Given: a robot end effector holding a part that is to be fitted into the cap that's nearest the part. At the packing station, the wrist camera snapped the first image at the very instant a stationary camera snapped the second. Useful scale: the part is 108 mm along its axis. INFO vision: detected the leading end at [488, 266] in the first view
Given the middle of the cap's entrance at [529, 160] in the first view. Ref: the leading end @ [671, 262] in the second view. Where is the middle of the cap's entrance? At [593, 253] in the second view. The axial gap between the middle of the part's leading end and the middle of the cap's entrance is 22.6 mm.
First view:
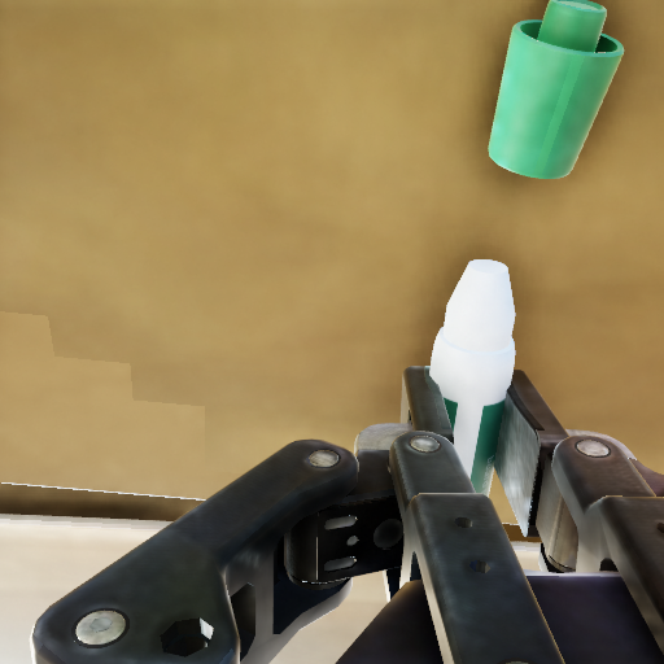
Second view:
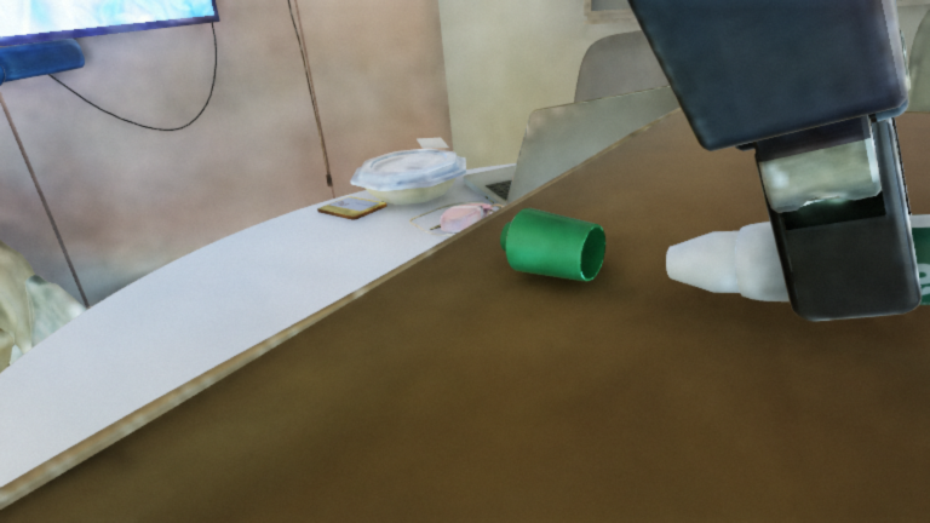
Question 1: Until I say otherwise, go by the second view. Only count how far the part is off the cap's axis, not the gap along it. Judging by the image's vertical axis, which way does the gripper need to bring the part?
Down
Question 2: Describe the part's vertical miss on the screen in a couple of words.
Too far up
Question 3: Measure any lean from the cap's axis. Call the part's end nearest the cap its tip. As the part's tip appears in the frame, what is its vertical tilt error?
Tip tilted down
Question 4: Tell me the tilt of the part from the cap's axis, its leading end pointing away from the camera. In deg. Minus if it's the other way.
1
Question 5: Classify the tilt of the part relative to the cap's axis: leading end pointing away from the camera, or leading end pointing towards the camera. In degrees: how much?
Away, 1°
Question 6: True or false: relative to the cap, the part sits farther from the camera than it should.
False
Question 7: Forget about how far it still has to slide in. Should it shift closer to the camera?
No
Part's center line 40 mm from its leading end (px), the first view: [461, 427]
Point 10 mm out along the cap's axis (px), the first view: [514, 206]
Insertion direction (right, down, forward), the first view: [0.13, -0.79, -0.60]
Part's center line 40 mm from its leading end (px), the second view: [866, 260]
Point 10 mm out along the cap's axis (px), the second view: [627, 259]
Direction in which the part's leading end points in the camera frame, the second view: [-0.79, 0.01, 0.61]
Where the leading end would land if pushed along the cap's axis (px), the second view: [588, 246]
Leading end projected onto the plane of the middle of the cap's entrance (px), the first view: [519, 165]
